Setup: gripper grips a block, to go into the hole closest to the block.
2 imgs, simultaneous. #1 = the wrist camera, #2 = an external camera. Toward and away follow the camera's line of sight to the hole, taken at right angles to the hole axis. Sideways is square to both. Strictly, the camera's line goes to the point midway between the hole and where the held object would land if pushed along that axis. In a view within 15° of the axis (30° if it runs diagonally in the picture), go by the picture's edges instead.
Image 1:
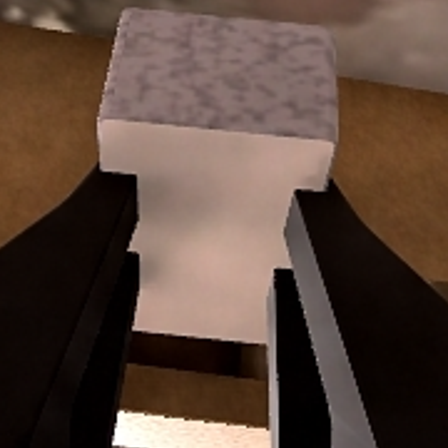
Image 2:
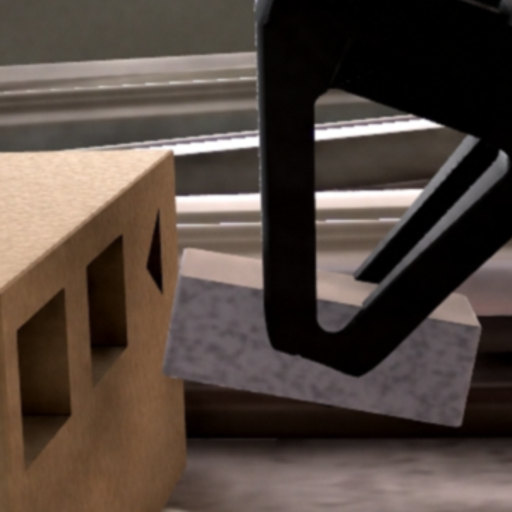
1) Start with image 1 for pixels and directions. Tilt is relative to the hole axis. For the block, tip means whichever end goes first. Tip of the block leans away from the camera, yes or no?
No

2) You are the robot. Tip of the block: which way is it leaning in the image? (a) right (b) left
a
